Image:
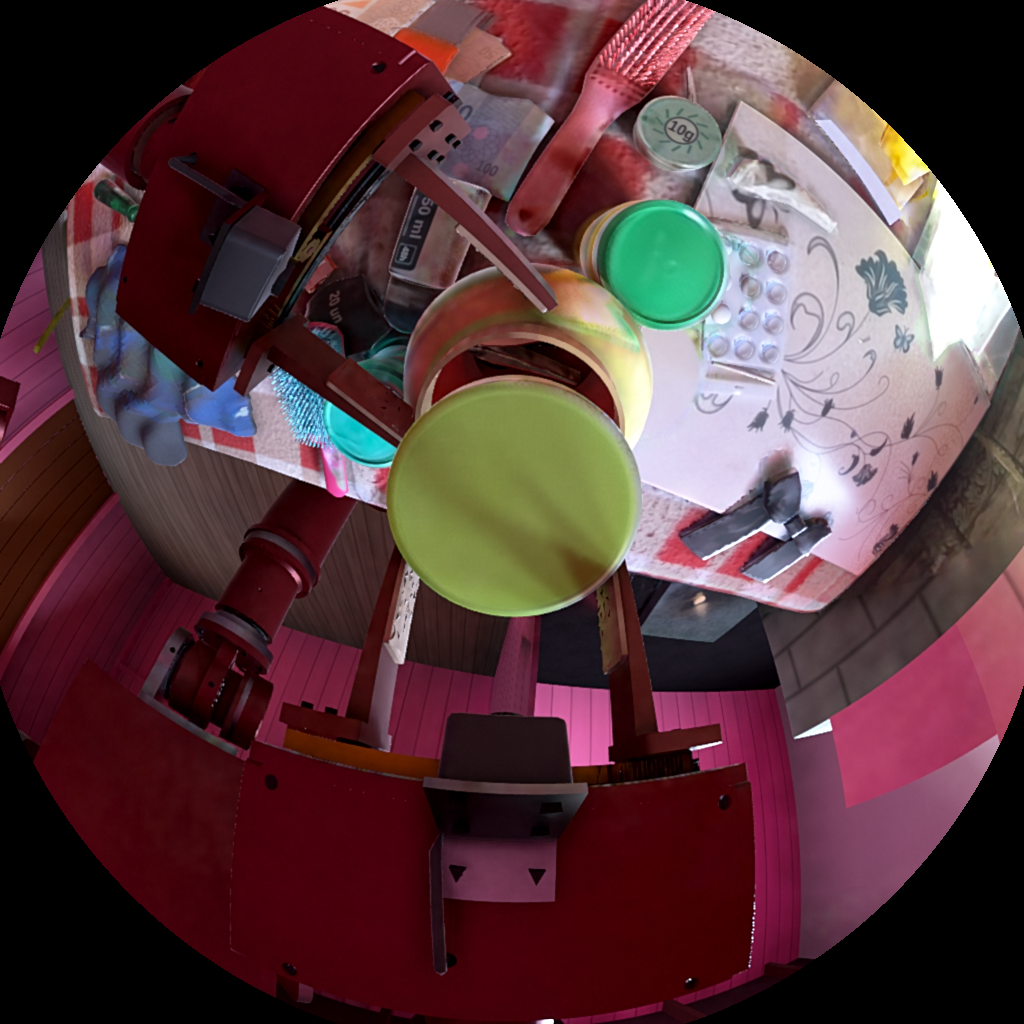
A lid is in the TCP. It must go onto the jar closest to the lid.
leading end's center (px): (514, 496)
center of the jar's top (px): (518, 436)
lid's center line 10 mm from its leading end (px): (514, 507)
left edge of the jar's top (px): (414, 422)
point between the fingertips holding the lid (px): (509, 566)
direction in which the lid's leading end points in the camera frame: [0.01, -0.41, 0.91]
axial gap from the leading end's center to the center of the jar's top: 16.7 mm
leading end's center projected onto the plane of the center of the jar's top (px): (518, 469)
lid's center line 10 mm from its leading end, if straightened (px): (511, 515)
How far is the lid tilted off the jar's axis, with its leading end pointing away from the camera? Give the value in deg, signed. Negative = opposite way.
17
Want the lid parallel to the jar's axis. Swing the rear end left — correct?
yes
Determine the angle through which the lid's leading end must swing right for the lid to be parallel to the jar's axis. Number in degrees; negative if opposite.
3
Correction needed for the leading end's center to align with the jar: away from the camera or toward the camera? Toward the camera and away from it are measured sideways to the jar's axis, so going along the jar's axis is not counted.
toward
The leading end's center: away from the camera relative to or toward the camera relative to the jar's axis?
away
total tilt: 18 deg
